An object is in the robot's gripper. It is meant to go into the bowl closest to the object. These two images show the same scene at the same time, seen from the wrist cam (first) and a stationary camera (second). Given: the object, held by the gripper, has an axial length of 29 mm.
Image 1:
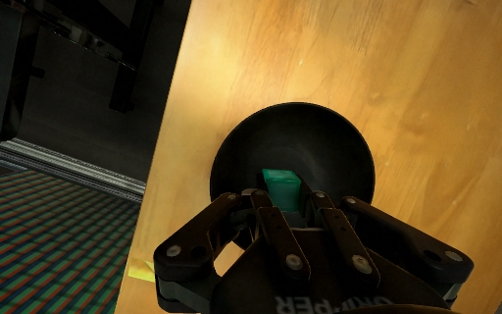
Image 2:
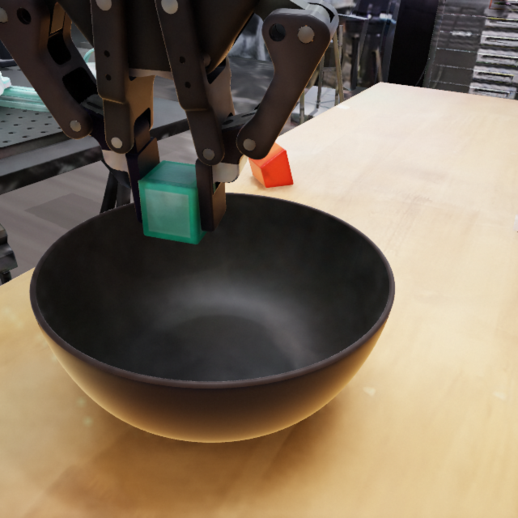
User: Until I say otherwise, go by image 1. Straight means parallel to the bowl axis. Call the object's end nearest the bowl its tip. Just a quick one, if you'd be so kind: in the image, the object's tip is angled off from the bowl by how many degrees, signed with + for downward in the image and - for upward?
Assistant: -2.3°

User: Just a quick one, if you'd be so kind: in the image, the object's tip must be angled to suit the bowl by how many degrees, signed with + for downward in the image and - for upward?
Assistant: +2.3°

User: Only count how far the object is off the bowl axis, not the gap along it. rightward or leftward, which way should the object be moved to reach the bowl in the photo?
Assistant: rightward

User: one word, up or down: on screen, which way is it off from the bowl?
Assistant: up
